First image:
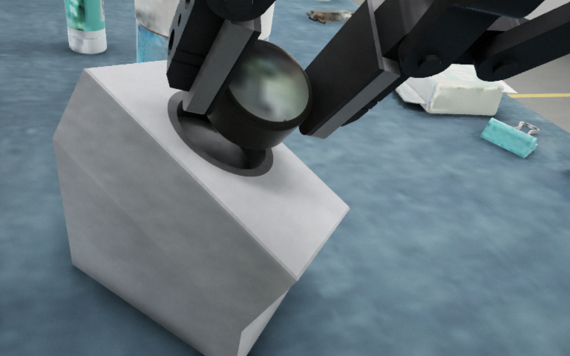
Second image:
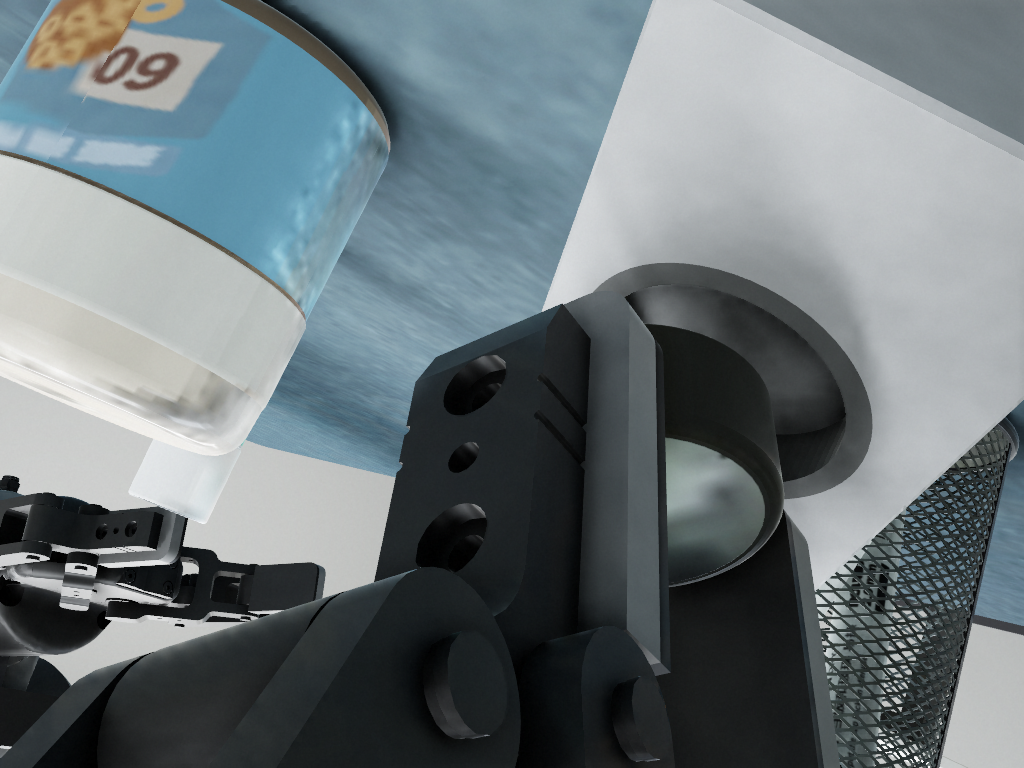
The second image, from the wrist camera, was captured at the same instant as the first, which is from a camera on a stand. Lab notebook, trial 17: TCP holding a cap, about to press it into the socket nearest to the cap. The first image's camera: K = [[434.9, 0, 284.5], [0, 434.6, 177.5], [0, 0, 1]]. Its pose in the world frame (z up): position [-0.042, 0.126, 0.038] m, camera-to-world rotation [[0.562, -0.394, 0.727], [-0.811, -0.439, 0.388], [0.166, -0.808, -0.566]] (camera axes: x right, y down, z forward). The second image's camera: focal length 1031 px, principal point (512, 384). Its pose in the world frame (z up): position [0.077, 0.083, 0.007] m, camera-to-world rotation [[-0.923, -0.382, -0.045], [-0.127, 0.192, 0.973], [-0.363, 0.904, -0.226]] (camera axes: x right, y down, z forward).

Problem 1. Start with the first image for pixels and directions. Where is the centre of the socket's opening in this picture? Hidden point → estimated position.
(223, 131)
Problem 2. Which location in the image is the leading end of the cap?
(248, 106)
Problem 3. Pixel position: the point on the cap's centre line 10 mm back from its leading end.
(263, 89)
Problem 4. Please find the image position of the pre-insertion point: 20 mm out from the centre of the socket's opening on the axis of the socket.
(259, 81)
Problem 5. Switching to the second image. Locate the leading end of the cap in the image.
(635, 413)
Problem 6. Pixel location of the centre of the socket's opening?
(713, 390)
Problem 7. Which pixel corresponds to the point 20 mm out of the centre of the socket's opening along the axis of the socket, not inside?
(642, 514)
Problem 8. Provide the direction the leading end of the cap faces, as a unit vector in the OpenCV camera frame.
[0.06, -0.70, 0.71]
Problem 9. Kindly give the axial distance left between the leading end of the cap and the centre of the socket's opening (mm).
9
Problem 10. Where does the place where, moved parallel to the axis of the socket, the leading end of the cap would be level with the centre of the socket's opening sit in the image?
(666, 363)
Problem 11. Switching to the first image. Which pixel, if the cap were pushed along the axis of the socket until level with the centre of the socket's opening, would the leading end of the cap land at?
(233, 127)
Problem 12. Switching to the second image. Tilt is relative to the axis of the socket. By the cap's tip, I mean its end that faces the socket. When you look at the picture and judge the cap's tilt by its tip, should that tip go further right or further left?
The tip should go further right.
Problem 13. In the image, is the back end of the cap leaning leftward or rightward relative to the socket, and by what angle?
Rightward, 24°
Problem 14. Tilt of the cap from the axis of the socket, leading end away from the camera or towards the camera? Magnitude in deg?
10 degrees away
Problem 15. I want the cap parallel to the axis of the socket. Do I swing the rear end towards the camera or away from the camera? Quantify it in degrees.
10 degrees away
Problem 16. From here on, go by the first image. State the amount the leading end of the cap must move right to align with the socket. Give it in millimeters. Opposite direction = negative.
-2
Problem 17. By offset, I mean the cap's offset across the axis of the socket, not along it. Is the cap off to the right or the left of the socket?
It's off to the right.
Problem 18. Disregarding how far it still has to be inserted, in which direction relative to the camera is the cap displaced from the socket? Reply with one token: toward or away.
away
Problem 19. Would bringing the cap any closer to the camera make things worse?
No
